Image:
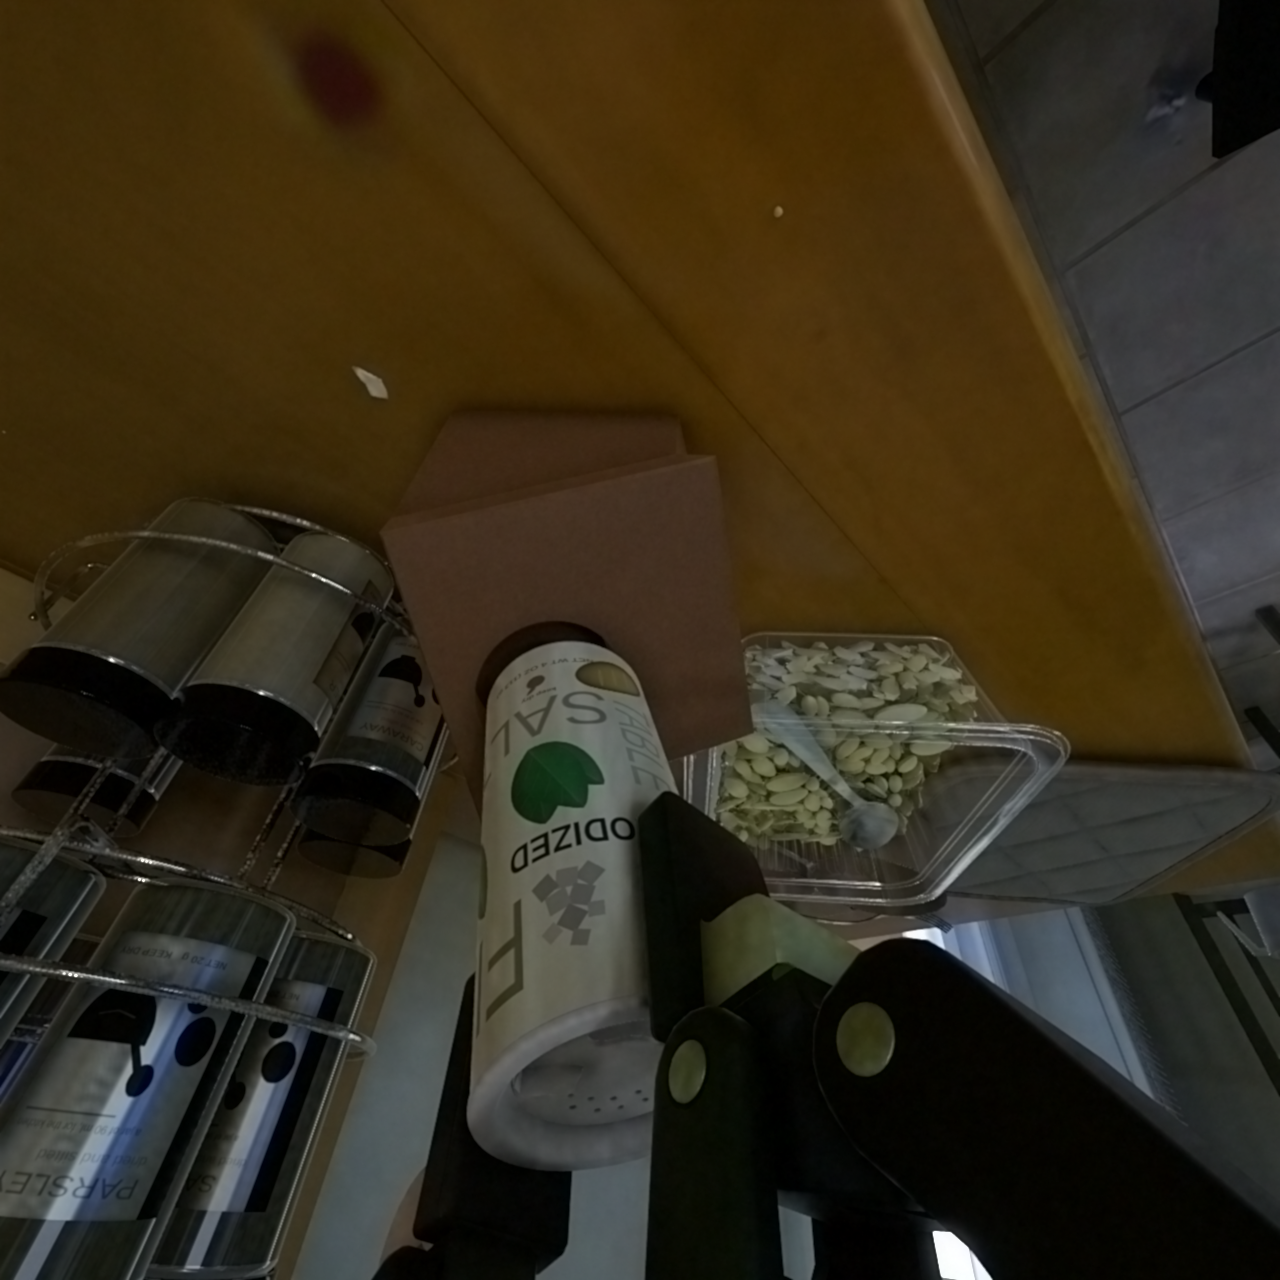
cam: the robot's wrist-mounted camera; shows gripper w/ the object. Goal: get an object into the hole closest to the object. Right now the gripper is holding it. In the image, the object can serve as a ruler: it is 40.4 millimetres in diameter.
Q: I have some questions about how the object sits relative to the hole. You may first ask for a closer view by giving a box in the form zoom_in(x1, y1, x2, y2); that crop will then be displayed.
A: zoom_in(250, 530, 920, 1200)
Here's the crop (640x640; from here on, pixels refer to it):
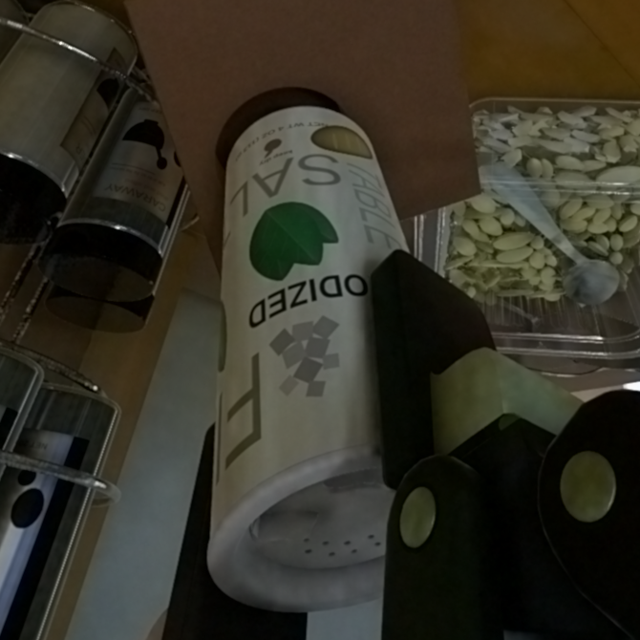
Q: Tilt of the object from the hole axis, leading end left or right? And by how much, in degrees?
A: 9° right
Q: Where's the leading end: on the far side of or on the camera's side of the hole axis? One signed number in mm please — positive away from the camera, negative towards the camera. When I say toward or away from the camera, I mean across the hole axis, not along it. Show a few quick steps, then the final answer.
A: Leading end at (302, 167), hole at (288, 155)
Gap along the axis ≈ 8.4 mm
Pushed straight in, it lands at (296, 155)
Its miss has a component of 3.2 px away from the camera
Scale that way ≈ 3.15 px/mm
Offset = 3.2 / 3.15 = 1.0 mm
=> 1.0
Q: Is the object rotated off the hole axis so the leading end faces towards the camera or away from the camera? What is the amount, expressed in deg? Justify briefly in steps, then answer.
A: Leading end at (302, 167)
50 mm back along its center line: (323, 308)
If it were straight, that would be at (347, 267)
The difference has a component of 29.7 px away from the camera
At about 4.12 px/mm, that's 29.7 / 4.12 = 7.2 mm
Its rear end leans asin(7.2 / 50) = 8° that way, so its leading end points towards the camera
=> 8° towards
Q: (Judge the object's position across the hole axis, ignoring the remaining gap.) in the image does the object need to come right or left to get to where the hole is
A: left
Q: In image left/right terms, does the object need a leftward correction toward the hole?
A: Yes
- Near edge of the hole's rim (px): (261, 92)
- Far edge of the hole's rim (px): (313, 212)
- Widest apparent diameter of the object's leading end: 145 px
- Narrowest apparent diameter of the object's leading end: 118 px
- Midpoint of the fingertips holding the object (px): (344, 359)
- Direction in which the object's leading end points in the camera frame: [-0.19, -0.47, 0.86]
